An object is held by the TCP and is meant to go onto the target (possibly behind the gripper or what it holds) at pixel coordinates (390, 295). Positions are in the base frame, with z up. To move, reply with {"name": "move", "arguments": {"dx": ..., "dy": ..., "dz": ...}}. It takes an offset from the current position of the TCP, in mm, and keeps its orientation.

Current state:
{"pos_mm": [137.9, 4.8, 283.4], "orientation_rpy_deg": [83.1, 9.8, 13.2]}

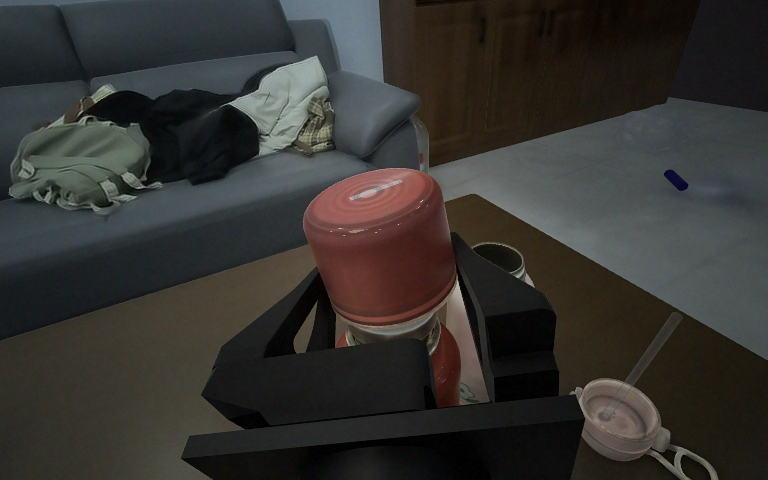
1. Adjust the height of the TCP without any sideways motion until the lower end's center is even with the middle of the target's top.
{"name": "move", "arguments": {"dx": 0.0, "dy": 0.0, "dz": -17.8}}

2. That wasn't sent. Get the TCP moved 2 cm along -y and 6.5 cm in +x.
{"name": "move", "arguments": {"dx": 65.0, "dy": -20.0, "dz": 0.0}}

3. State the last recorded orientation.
[83.1, 9.8, 13.2]
